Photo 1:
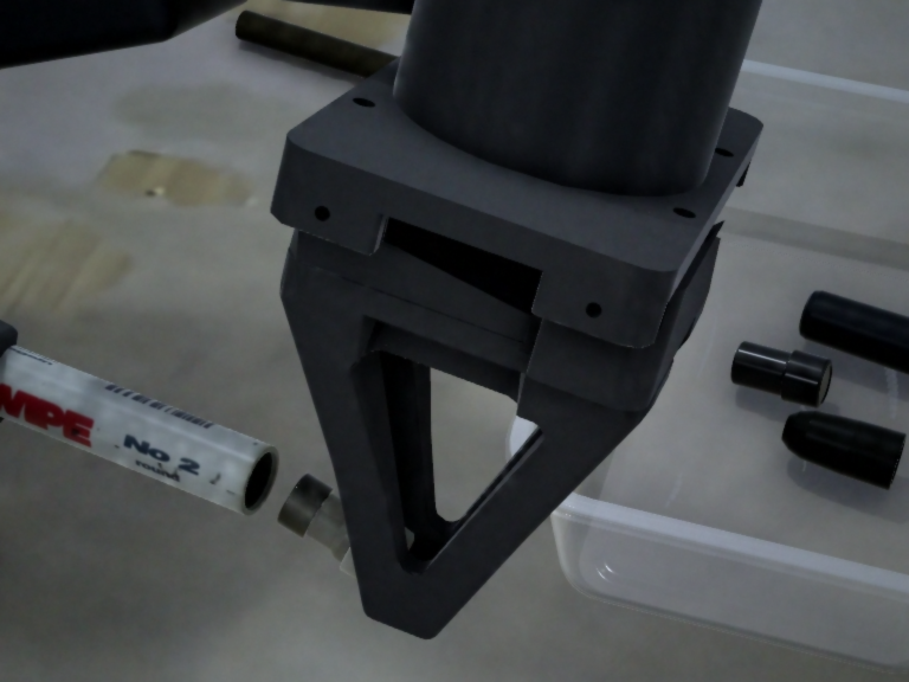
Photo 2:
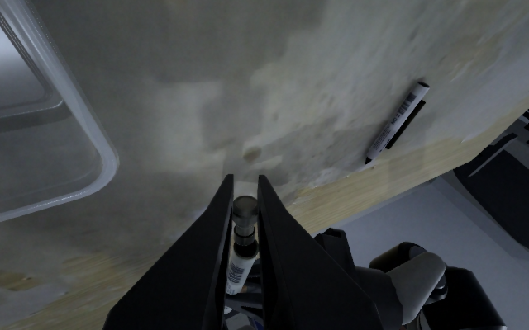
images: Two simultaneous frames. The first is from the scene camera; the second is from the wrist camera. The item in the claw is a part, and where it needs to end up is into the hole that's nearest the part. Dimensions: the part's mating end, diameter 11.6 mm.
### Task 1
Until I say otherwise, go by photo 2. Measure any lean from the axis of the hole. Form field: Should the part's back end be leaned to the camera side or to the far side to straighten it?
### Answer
The back end should be leaned 13° to the camera side.
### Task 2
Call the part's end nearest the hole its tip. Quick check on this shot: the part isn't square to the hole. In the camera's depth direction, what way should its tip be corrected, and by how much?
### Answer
Away from the camera, 13°
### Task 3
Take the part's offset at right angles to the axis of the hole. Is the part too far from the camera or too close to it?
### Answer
Too far from the camera, by 1 mm.
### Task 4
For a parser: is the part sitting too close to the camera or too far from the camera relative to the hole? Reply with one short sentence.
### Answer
It is too far from the camera.
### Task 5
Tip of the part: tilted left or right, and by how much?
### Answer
Right by 11°
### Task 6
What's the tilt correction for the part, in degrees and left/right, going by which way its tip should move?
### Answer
11° left
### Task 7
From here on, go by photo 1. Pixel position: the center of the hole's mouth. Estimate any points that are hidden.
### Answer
(261, 481)
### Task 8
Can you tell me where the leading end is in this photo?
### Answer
(291, 497)
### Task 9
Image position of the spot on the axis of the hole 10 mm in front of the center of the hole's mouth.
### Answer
(305, 499)
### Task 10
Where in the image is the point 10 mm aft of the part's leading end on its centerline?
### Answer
(335, 523)
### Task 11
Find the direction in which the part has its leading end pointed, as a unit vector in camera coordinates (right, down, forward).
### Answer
[-0.85, -0.51, 0.09]
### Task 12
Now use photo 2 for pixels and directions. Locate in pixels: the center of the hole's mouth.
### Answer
(246, 246)
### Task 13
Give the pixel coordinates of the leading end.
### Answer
(244, 237)
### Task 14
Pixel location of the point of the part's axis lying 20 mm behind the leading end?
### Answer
(245, 209)
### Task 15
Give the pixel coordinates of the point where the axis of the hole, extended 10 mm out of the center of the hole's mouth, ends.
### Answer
(249, 238)
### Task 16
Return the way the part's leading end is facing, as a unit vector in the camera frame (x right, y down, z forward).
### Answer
[-0.08, 0.86, 0.51]
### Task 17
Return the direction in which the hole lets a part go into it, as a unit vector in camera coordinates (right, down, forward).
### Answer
[-0.22, 0.68, 0.70]
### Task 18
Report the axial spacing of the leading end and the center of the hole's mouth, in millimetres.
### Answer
6 mm
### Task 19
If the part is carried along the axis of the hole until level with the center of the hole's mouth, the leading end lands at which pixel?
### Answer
(242, 242)
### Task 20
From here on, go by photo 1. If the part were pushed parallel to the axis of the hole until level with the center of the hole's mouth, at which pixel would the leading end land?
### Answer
(265, 486)
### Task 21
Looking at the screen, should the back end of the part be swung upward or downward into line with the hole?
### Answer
upward
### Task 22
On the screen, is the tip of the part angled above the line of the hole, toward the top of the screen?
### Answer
Yes
